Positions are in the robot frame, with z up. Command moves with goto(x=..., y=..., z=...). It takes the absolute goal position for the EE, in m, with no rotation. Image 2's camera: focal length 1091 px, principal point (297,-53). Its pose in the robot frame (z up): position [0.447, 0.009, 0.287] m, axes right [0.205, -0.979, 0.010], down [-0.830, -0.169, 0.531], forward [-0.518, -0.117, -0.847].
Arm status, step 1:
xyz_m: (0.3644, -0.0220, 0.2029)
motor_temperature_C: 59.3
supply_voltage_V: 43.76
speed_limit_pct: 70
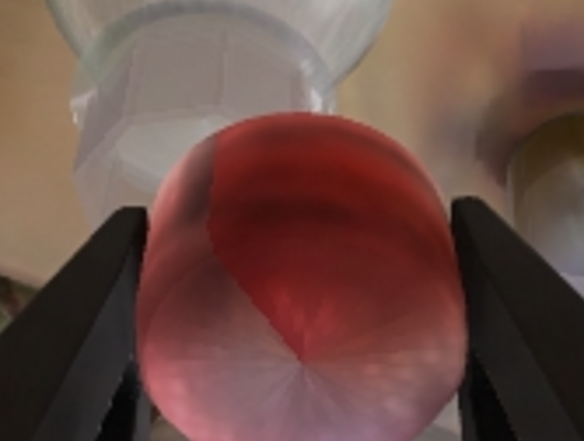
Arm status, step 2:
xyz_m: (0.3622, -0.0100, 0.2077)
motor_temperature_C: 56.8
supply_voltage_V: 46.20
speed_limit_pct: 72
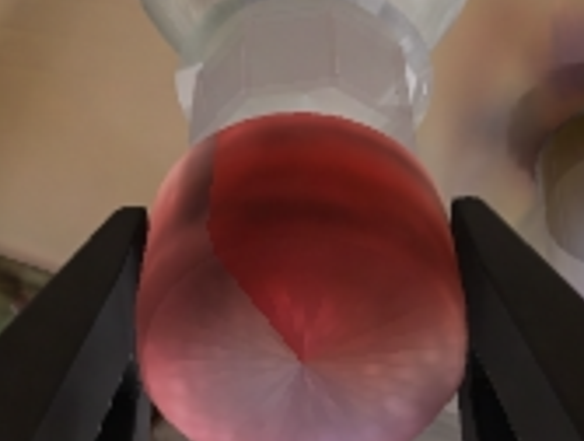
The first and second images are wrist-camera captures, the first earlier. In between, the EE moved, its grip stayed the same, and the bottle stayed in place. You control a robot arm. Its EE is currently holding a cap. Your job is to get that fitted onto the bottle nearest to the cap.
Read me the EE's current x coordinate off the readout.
0.3622
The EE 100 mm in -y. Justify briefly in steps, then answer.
Now at (0.3622, -0.0100, 0.2077)
Move by (0.0000, -0.1000, 0.0000)
x: 0.3622 + 0.0000 = 0.3622
y: -0.0100 - 0.1000 = -0.1100
z: 0.2077 + 0.0000 = 0.2077
Answer: goto(x=0.3622, y=-0.1100, z=0.2077)
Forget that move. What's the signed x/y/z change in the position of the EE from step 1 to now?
(-0.0022, 0.0120, 0.0048)
